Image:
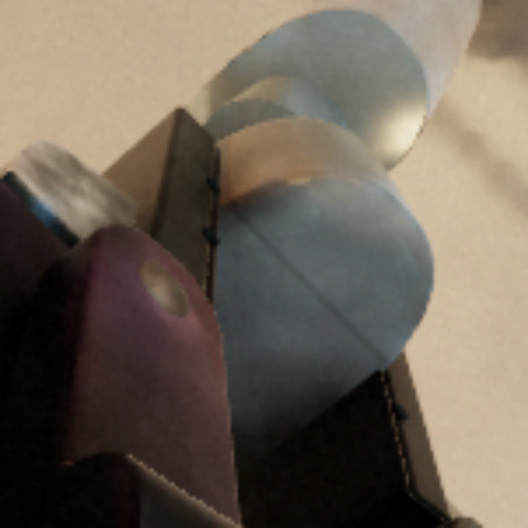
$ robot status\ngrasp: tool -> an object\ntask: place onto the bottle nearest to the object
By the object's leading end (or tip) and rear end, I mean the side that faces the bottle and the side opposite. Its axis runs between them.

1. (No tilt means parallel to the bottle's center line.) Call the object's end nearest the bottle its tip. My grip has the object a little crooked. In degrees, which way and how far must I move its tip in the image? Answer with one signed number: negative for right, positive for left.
-23°

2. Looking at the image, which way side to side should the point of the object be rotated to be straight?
Right

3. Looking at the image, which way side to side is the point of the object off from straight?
Left

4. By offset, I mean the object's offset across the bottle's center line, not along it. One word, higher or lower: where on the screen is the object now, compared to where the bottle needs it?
lower

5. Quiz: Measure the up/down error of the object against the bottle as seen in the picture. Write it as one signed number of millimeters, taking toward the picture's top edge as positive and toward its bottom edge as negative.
-9.1 mm

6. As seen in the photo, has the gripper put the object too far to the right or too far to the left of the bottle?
It has put it too far to the right.
